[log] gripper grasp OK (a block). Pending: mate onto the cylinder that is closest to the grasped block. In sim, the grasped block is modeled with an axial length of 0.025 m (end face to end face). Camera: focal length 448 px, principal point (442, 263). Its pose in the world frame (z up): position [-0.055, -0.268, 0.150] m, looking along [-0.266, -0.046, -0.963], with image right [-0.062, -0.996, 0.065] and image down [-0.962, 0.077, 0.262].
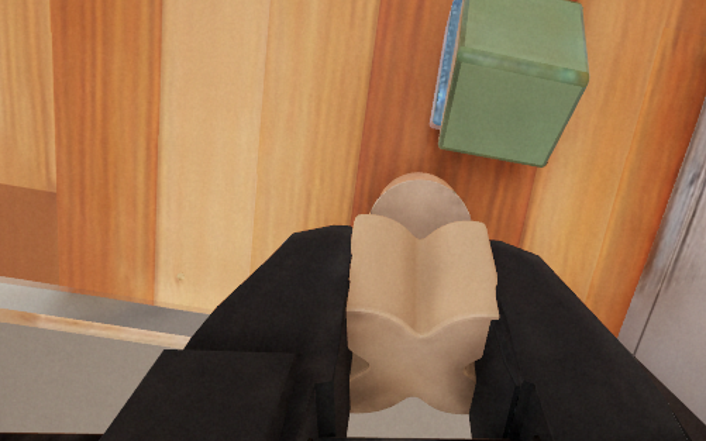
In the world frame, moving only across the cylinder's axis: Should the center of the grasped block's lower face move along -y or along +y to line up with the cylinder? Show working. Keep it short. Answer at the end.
Move right ≈ 1.1 mm, along [-0.06, -1.00, 0.00]
Move down in the image ≈ -0.5 mm, along [-1.00, 0.06, 0.00]
y: 1.1 × -1.0 + -0.5 × 0.06 = -1.1 mm
=> -y
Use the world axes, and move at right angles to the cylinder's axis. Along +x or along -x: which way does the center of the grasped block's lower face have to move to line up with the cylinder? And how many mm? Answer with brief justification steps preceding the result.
Move right ≈ 1.1 mm, along [-0.06, -1.00, 0.00]
Move down in the image ≈ -0.5 mm, along [-1.00, 0.06, 0.00]
x: 1.1 × -0.06 + -0.5 × -1.0 = 0.4 mm
=> +x, 0.4 mm
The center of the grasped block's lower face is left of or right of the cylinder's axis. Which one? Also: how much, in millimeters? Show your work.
Leading end at (417, 269), cylinder at (419, 233)
Gap along the axis ≈ 33.5 mm
Pushed straight on, it lands at (415, 235)
Its miss has a component of 4.0 px left
Scale that way ≈ 3.69 px/mm
Offset = 4.0 / 3.69 = 1.1 mm
=> Left, 1.1 mm
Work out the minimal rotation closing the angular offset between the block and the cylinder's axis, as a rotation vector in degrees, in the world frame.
[2, 22, 0]
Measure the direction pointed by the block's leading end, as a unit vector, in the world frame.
[0.38, -0.04, -0.92]
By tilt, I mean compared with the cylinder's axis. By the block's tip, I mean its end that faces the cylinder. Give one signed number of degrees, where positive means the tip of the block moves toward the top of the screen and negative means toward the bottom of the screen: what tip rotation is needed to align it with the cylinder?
-22
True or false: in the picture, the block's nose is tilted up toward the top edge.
True
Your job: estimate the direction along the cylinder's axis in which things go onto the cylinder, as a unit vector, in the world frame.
[0.00, 0.00, -1.00]
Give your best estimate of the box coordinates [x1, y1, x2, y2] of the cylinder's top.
[366, 179, 472, 283]
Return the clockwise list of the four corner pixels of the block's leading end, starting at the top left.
(353, 211), (488, 220), (469, 316), (355, 311)
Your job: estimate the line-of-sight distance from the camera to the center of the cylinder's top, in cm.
12.2 cm
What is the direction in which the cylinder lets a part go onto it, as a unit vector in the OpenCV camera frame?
[-0.06, -0.26, 0.96]
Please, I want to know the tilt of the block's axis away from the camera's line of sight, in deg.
38°
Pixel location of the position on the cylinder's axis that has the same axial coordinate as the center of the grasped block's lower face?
(422, 266)
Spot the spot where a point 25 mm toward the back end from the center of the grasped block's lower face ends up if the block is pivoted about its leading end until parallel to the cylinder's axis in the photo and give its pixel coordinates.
(418, 316)
